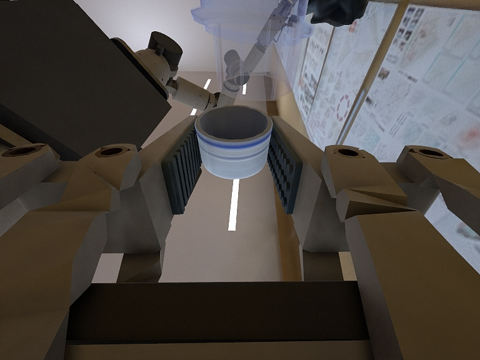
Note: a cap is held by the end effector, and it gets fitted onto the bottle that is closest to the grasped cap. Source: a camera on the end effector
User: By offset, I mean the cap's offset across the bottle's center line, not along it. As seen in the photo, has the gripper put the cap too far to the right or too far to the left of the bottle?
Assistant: It has put it too far to the left.
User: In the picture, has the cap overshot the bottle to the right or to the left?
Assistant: It has overshot to the left.
